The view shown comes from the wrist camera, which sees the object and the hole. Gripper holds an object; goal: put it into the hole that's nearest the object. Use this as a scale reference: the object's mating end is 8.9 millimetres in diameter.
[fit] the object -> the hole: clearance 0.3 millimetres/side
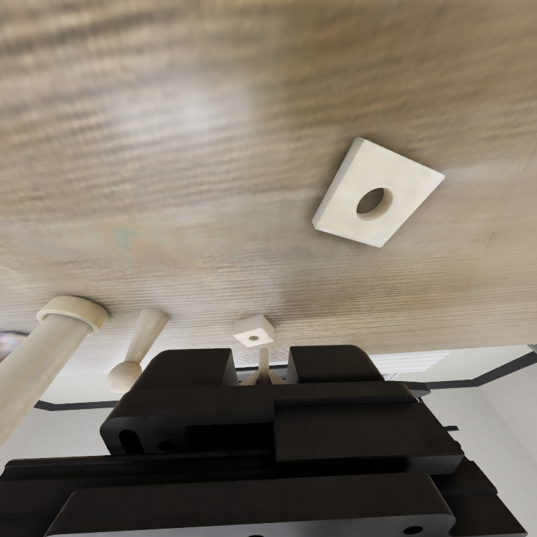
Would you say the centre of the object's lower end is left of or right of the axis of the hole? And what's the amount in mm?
right, 9.3 mm
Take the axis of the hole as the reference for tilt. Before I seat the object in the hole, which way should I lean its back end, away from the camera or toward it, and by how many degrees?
Away from the camera, by 22 degrees.
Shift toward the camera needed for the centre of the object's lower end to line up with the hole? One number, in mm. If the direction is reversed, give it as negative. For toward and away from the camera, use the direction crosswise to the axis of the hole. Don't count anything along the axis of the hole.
1.5
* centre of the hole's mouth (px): (253, 338)
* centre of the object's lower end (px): (263, 351)
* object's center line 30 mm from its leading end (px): (263, 382)
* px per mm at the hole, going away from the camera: 0.5
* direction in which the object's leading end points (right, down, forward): [-0.02, -0.36, 0.93]
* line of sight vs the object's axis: 46°
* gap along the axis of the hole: 11.1 mm
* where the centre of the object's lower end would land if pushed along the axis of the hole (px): (263, 339)
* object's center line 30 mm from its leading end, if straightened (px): (263, 389)
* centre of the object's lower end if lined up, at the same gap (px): (253, 350)
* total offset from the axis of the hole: 9.4 mm
